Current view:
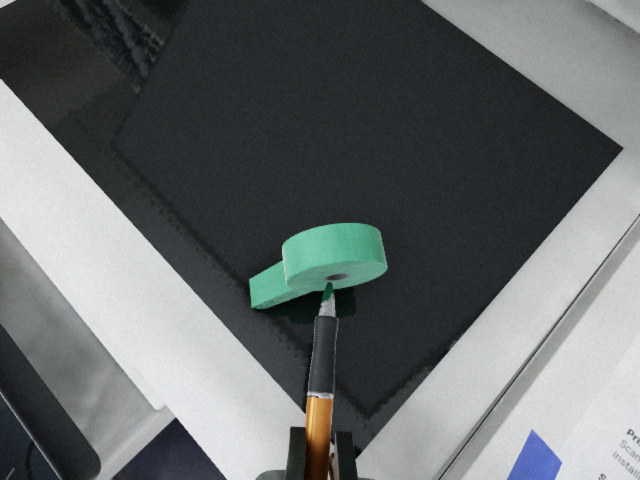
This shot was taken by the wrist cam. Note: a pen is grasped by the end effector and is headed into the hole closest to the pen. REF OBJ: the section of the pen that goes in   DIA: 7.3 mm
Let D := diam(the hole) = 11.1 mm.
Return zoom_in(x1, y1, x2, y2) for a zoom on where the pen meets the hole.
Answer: zoom_in(270, 240, 370, 340)
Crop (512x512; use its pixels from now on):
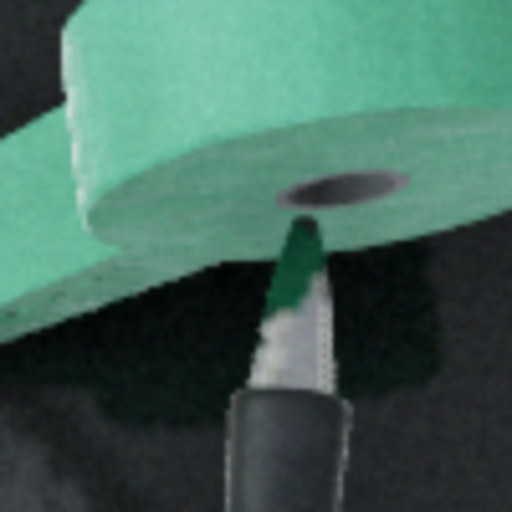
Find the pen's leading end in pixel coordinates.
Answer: (305,219)
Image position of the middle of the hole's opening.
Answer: (342,190)
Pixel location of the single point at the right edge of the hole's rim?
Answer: (397,182)
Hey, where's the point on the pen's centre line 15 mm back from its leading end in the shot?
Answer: (293,367)
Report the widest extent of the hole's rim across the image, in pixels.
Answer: 110
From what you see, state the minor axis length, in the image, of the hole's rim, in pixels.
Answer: 28
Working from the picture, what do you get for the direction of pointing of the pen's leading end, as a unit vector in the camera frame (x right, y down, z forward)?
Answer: [0.09, -0.93, 0.36]
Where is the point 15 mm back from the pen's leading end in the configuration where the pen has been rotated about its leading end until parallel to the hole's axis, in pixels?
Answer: (328,366)
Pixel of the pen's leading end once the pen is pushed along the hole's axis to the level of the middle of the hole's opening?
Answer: (302,196)
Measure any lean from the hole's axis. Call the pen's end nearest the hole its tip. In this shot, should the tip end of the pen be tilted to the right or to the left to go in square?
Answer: It should be tilted to the left.
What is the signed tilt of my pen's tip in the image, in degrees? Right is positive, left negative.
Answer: 13°
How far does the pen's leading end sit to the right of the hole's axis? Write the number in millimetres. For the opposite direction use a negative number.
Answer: -4.1
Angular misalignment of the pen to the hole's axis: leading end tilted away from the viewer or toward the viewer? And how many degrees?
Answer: 2 degrees away
